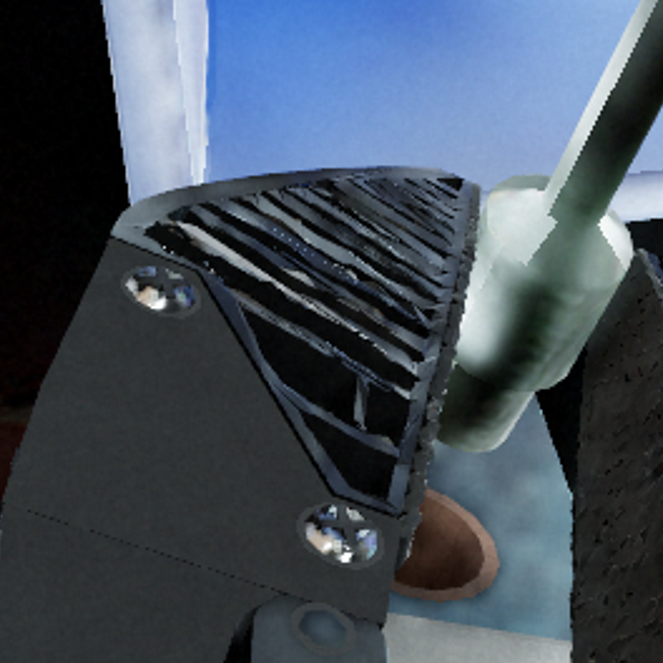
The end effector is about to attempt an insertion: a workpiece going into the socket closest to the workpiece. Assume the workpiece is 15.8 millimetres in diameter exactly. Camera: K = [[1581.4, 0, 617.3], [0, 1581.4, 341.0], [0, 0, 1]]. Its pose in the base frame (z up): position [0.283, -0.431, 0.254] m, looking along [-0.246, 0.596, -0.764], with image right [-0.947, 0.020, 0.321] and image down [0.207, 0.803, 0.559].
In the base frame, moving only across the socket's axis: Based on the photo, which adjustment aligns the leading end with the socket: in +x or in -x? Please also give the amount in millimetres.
-x, 2 mm
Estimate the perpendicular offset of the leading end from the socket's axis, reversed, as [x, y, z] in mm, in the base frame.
[-1.6, 0.8, -2.8]
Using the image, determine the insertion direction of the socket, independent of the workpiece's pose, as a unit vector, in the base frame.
[0.44, 0.90, 0.00]
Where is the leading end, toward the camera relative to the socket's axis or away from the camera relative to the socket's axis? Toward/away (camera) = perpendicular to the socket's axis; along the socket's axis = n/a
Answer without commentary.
toward
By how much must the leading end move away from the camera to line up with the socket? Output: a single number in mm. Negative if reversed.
+3
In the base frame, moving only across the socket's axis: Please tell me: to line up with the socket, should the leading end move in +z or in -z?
-z
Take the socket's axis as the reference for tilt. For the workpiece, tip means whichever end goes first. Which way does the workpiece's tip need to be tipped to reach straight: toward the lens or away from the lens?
Toward the lens, by 16°.
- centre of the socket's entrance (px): [409, 536]
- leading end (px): [463, 413]
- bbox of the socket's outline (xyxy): [333, 485, 483, 590]
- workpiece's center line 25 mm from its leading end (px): [542, 263]
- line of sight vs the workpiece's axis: 44°
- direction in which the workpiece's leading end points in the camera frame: [-0.39, 0.65, 0.65]
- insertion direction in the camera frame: [-0.40, 0.81, 0.42]
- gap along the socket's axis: 20 mm
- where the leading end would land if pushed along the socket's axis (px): [401, 550]
